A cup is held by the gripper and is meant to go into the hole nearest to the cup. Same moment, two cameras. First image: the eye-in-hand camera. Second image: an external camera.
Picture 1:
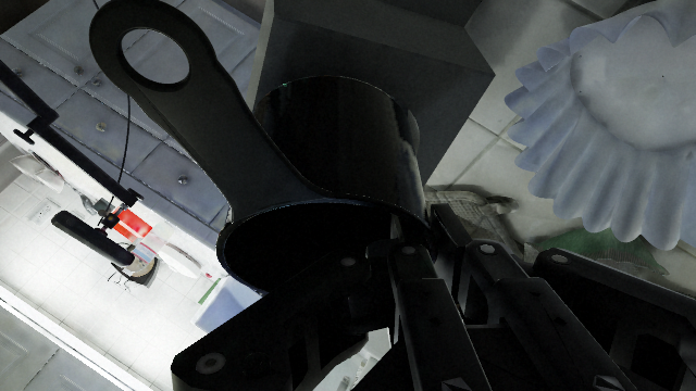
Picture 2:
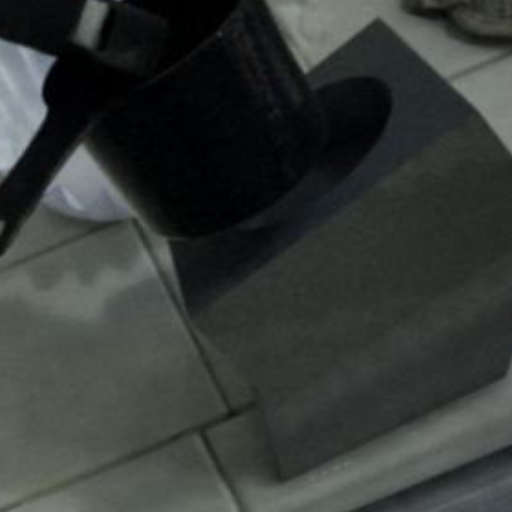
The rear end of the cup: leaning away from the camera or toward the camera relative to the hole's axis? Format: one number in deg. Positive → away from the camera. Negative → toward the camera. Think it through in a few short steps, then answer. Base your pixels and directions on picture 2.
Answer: If it were straight, the cup would be seen about 65° from end-on
It's seen about 61° from end-on
Its rear end leans 65 - 61 = 4° toward the camera, so its leading end points away from the camera
Final answer: -4
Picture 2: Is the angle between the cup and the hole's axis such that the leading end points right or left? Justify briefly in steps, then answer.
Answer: Leading end at (233, 172)
50 mm back along its center line: (160, 57)
If it were straight, that would be at (139, 67)
The difference has a component of 22.8 px right
At about 3.15 px/mm, that's 22.8 / 3.15 = 7.2 mm
Its rear end leans asin(7.2 / 50) = 8° that way, so its leading end points left
Final answer: Left
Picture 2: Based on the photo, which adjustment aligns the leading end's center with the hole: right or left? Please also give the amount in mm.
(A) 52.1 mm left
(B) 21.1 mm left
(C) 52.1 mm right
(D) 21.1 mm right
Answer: D
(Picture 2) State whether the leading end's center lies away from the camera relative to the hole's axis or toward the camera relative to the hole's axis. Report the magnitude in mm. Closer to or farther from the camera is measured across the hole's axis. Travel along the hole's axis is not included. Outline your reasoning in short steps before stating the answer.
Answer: Picture 2: leading end at (233, 172), hole at (298, 151)
Picture 1: leading end at (329, 137), hole at (347, 150)
Let g be the gap along the axis, d the offset away from picture 2's camera, and s the offset to the right in picture 2
s ≈ -21.1 mm
In picture 2 it looks 8.5 mm out along the axis: 0.9 g + 0.44 d + 0.01 s = 8.5
In picture 1 it looks -6.9 mm across the axis (right is positive): 0.93 d - 0.37 s = -6.9
Solving: g = 17.4 mm, d = -15.8 mm
Final answer: Toward, 15.8 mm
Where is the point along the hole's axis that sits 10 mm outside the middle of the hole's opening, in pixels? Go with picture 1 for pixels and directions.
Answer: (350, 164)
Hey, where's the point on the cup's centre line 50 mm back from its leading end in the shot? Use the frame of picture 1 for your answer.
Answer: (327, 235)
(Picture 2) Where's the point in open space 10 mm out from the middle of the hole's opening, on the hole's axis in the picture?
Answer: (281, 132)
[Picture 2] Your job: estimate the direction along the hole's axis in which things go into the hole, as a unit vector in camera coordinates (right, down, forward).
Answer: [0.68, 0.66, 0.32]
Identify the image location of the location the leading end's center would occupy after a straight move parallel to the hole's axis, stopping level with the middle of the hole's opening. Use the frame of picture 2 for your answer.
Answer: (263, 206)
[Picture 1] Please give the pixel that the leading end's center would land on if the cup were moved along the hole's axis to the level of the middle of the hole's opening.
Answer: (325, 113)
